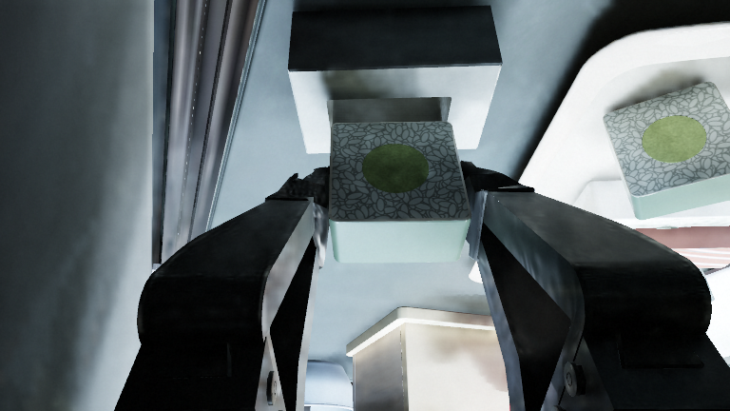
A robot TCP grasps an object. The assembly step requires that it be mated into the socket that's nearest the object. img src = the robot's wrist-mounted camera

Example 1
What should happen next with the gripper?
Swing the object's back end 7 degrees to the far side, pivoting on its leading end. Shift the object 1.7 mm to the near side. Then slide it straight in.

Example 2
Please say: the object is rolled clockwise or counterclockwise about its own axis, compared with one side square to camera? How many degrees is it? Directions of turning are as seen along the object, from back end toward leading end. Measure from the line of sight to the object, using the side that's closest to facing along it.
4 degrees clockwise
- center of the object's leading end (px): (390, 144)
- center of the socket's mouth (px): (388, 121)
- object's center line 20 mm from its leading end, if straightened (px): (393, 198)
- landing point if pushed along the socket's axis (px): (389, 125)
